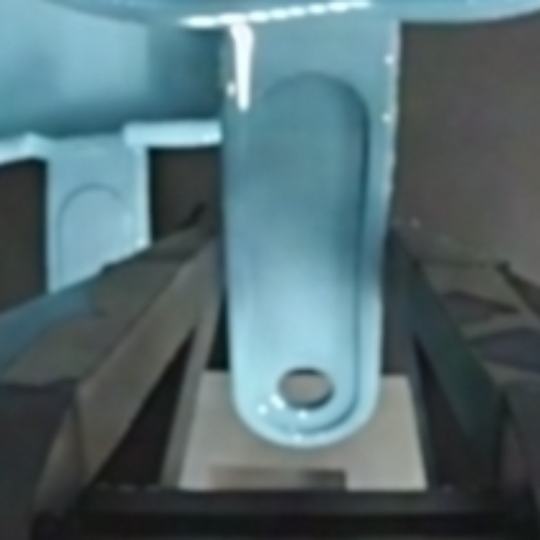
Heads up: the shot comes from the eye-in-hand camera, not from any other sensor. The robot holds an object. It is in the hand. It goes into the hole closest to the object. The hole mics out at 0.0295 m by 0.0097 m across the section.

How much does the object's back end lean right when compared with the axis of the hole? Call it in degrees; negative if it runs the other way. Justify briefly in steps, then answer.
Leading end at [302, 435]
50 mm back along its center line: [308, 217]
If it were straight, that would be at [306, 206]
The difference has a component of 1.8 px right
At about 6.12 px/mm, that's 1.8 / 6.12 = 0.3 mm
Its back end leans asin(0.3 / 50) = 0° that way
Final answer: 0

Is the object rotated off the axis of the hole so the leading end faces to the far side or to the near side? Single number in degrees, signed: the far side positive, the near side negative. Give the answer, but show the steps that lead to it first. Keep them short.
If it were straight, the object would be seen about 48° from end-on
It's seen about 44° from end-on
Its back end leans 48 - 44 = 4° to the near side, so its leading end points to the far side
Final answer: 4

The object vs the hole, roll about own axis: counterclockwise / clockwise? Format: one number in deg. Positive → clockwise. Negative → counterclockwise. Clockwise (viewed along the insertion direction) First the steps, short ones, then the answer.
Across its leading end, its midline runs from [271, 435] to [333, 436]
Matched to the hole, that would run from [271, 434] to [333, 436]
So it's rolled about 1° counterclockwise
Final answer: -1

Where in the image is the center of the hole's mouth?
[274, 483]

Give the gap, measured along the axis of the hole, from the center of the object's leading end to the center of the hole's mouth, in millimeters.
13.5 mm

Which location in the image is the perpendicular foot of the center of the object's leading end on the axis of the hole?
[274, 433]

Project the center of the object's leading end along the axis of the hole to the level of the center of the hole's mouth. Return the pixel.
[301, 485]

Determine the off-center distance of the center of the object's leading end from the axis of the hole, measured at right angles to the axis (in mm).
5.5 mm
